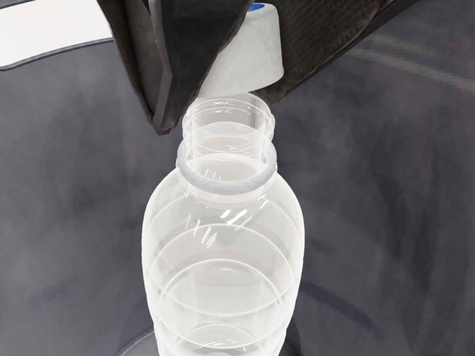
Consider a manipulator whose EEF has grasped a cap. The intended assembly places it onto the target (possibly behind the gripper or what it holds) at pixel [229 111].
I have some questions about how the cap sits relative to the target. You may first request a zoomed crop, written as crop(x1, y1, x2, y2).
crop(110, 0, 350, 240)
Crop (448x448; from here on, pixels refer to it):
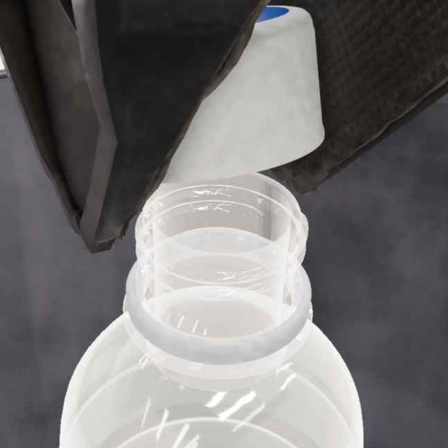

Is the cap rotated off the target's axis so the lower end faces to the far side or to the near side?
near side

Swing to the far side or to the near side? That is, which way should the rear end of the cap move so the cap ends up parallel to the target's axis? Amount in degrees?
near side, 17°

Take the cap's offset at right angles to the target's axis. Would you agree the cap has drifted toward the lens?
Yes

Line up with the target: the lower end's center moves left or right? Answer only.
right

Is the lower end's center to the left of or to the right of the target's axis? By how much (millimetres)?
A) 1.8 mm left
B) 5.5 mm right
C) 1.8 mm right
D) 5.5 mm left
A

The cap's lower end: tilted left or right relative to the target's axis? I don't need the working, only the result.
right

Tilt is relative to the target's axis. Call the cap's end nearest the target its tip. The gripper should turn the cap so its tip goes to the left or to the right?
So the tip goes to the left.

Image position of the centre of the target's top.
(222, 208)

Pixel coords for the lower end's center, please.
(212, 148)

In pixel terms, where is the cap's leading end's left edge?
(101, 161)

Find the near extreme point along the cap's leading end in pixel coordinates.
(203, 181)

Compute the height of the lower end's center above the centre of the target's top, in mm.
13.8 mm

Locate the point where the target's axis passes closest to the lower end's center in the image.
(225, 129)

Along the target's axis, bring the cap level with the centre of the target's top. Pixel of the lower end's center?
(210, 227)

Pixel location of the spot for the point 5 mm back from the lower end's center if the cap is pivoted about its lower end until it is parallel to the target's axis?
(213, 115)
